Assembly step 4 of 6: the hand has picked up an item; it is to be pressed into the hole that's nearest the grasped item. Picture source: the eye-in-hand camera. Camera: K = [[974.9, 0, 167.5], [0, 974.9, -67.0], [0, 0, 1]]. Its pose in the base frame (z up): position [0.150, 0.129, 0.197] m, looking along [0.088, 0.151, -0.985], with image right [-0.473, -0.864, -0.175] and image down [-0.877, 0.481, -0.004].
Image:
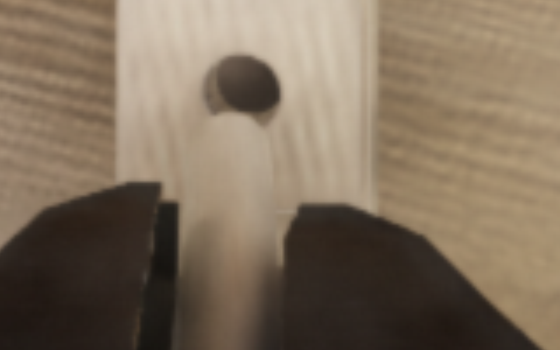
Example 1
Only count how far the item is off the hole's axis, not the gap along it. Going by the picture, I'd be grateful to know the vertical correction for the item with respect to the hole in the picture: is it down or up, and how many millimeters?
Up, 4.4 mm

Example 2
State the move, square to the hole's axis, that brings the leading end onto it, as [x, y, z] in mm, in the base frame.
[3.7, -2.4, 0.0]

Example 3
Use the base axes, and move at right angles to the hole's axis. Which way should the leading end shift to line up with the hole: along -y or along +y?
-y

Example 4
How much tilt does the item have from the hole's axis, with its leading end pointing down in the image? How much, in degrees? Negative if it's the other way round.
-21

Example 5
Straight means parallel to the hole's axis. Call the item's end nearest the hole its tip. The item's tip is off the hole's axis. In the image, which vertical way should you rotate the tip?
Down

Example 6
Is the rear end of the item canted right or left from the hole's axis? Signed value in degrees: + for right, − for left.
6
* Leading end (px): (229, 146)
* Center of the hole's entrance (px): (240, 93)
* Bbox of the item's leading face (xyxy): [188, 111, 270, 181]
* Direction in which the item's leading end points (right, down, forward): [0.06, -0.35, 0.94]
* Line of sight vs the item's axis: 33°
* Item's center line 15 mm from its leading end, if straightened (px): (212, 179)
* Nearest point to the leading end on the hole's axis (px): (232, 107)
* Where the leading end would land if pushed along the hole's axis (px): (238, 130)
